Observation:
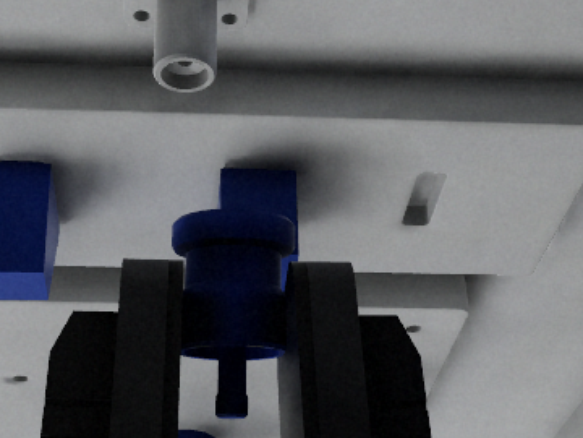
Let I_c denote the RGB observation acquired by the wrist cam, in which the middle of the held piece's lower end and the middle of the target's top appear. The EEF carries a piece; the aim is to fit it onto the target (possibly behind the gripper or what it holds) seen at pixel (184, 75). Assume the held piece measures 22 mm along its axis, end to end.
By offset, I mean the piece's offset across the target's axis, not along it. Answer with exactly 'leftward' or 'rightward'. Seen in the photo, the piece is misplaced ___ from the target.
rightward

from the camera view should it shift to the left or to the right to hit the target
to the left

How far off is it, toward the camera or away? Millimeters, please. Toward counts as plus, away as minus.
+3.3 mm

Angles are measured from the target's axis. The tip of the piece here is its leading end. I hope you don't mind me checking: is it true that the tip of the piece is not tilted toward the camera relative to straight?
No
